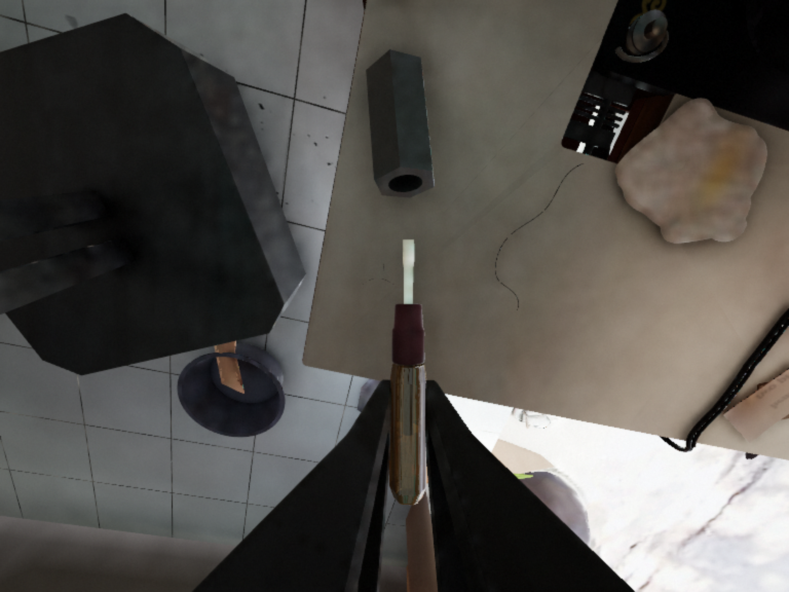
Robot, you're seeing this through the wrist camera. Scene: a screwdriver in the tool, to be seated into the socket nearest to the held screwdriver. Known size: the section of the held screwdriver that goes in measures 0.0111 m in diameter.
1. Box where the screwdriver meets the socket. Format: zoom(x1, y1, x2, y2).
zoom(260, 130, 530, 400)
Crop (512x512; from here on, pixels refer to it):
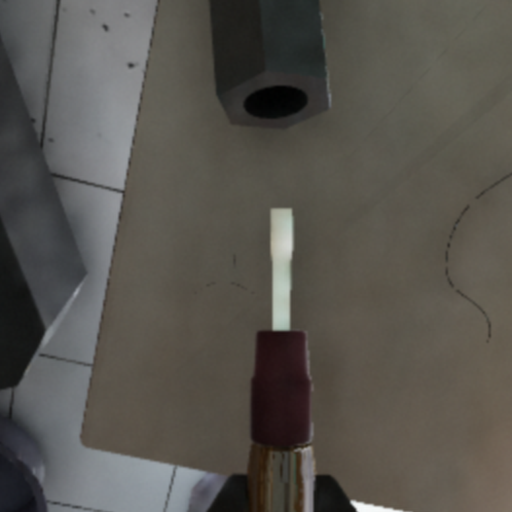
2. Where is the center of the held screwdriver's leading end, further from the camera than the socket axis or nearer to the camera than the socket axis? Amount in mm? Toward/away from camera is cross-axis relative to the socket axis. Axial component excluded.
0.5 mm nearer
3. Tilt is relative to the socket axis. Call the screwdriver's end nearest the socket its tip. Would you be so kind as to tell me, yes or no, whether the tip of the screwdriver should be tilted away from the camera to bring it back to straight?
Yes
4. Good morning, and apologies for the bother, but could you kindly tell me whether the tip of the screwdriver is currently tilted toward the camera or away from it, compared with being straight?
Toward
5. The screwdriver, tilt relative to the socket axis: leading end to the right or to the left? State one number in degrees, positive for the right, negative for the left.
5
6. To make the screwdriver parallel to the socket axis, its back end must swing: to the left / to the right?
right
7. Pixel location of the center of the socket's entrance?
[275, 102]
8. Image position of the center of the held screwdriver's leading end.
[281, 209]
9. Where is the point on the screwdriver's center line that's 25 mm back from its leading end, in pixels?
[281, 346]
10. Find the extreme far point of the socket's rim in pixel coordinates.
[277, 118]
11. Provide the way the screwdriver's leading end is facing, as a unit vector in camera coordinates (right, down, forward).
[0.00, -1.00, 0.03]
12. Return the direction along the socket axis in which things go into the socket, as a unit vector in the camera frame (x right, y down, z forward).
[-0.08, -0.98, 0.16]
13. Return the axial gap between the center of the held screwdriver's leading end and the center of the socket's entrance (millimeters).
21.0
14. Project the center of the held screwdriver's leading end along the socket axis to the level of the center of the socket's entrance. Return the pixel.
[272, 102]
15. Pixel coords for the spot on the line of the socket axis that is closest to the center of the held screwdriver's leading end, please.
[285, 209]
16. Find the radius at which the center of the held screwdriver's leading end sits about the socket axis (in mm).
0.8
